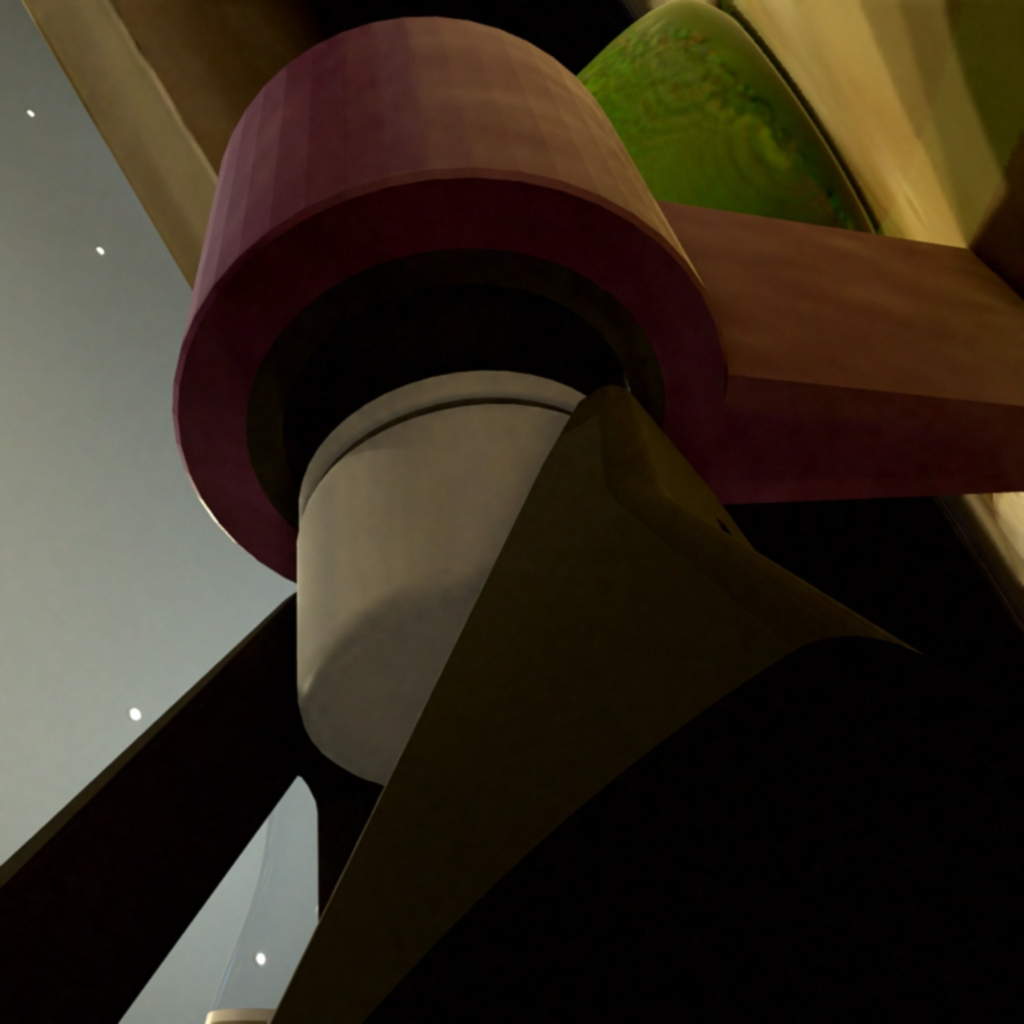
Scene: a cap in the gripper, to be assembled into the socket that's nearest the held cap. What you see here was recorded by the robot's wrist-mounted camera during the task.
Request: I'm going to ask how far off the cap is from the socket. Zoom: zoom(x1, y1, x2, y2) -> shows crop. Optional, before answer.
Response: zoom(190, 80, 780, 670)
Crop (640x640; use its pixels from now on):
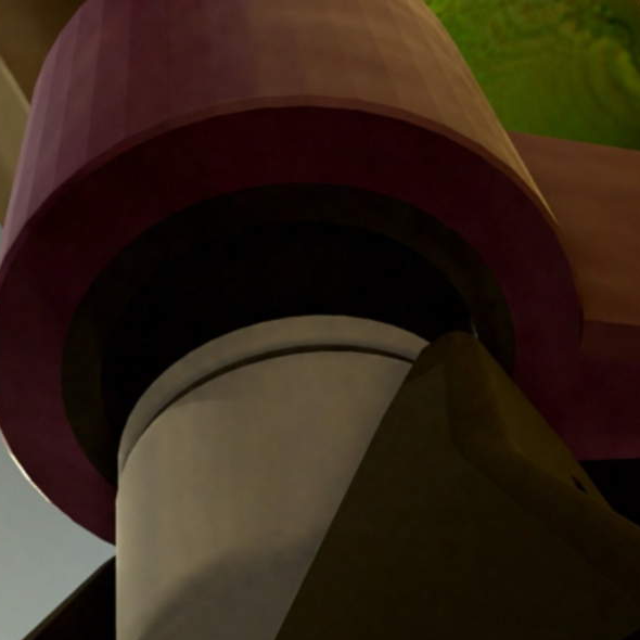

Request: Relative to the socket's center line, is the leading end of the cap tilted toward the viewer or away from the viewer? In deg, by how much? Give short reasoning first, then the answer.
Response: Leading end at (303, 458)
10 mm back along its center line: (320, 550)
If it were straight, that would be at (317, 546)
The difference has a component of 4.8 px away from the viewer
At about 8.54 px/mm, that's 4.8 / 8.54 = 0.6 mm
Its back end leans asin(0.6 / 10) = 3° that way, so its leading end points toward the viewer
Answer: 3 degrees toward

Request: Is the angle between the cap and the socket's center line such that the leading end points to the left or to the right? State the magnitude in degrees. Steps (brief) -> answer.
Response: Leading end at (303, 458)
10 mm back along its center line: (320, 550)
If it were straight, that would be at (317, 546)
The difference has a component of 2.6 px to the right
At about 12.92 px/mm, that's 2.6 / 12.92 = 0.2 mm
Its back end leans asin(0.2 / 10) = 1° that way, so its leading end points to the left
Answer: 1 degree left

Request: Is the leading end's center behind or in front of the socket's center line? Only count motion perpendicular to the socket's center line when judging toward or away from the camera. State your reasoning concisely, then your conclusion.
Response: Leading end at (303, 458), socket at (294, 390)
Gap along the axis ≈ 3.5 mm
Pushed straight in, it lands at (299, 430)
Its miss has a component of 40.2 px away from the viewer
Scale that way ≈ 8.9 px/mm
Offset = 40.2 / 8.9 = 4.5 mm
Answer: behind

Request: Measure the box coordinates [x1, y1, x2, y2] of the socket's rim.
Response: [101, 221, 479, 520]

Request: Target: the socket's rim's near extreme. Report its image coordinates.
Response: (268, 223)

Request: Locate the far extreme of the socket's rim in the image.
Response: (314, 518)

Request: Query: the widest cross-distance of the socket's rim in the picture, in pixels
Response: 381

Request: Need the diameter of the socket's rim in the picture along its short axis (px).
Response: 296

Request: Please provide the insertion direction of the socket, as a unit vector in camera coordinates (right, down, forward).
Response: [-0.14, -0.69, 0.71]

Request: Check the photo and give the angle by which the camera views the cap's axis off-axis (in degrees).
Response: 47

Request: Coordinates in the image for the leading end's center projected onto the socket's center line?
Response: (299, 418)
